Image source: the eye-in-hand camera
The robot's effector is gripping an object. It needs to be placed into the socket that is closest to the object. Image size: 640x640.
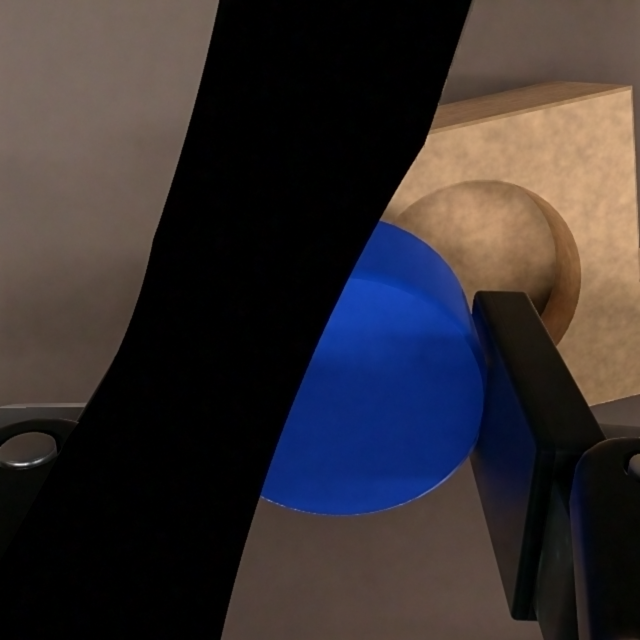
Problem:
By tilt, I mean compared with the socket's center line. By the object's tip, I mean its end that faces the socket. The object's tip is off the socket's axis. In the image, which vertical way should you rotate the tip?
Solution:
Down

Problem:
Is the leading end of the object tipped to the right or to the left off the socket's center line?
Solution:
right

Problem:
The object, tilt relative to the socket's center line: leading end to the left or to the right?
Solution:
right

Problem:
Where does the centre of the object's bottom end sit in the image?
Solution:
[338, 338]

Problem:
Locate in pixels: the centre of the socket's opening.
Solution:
[473, 293]

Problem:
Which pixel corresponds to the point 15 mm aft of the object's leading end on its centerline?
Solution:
[337, 398]

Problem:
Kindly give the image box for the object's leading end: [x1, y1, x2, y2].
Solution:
[208, 215, 471, 441]

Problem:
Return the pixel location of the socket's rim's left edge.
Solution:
[361, 297]

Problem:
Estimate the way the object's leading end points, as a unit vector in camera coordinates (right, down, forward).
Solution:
[0.03, -0.49, 0.87]

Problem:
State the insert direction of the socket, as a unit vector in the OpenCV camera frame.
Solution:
[-0.13, -0.33, 0.94]

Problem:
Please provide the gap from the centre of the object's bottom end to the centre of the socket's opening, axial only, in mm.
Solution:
18 mm

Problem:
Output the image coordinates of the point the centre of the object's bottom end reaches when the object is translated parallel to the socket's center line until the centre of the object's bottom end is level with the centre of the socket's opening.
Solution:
[323, 301]
